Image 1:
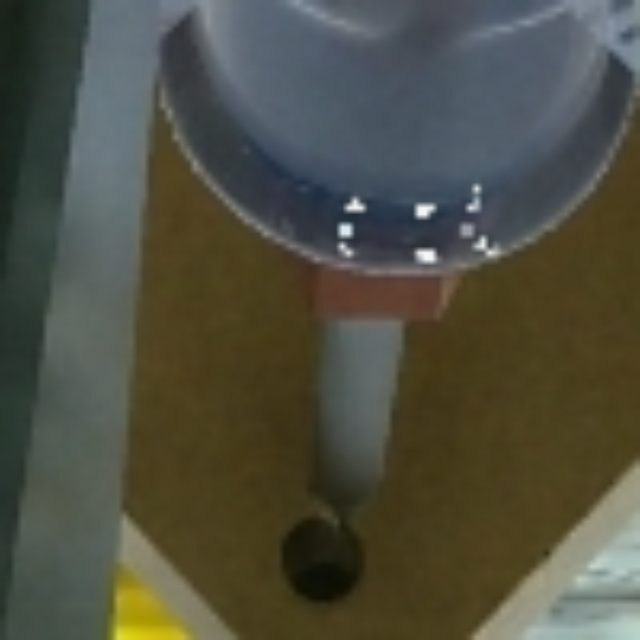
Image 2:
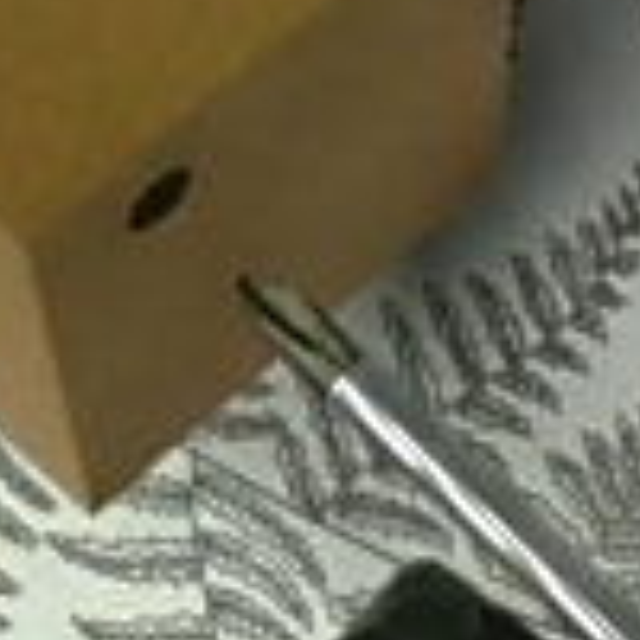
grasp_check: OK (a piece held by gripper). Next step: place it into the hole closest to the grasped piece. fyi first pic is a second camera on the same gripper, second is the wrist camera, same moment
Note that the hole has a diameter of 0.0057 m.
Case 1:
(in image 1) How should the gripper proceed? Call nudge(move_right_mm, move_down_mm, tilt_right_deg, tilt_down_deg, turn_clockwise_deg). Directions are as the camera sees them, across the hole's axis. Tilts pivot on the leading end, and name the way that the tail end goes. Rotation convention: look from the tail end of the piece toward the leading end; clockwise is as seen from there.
nudge(-1.4, 2.1, -2, 4, 0)
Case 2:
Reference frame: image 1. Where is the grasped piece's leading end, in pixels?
(341, 508)
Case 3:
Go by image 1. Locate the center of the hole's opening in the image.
(322, 558)
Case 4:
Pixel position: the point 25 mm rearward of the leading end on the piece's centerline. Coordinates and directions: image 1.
(354, 403)
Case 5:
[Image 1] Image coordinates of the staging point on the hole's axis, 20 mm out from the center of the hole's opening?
(319, 502)
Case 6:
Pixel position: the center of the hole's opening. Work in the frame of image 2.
(159, 199)
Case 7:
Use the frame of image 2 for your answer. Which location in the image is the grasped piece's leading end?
(239, 278)
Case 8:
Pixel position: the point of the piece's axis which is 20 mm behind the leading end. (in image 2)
(459, 484)
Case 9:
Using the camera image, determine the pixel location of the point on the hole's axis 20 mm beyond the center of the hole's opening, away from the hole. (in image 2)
(379, 404)
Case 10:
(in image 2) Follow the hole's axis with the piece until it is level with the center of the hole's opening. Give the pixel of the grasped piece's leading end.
(168, 211)
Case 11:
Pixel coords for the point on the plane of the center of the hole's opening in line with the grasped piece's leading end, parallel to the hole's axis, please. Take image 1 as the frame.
(342, 526)
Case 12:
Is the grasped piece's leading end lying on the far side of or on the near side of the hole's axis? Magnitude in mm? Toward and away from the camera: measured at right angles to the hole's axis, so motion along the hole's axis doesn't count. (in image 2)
2 mm to the far side
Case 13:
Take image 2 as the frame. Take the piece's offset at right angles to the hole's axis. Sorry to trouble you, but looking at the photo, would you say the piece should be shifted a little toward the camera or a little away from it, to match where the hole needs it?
toward
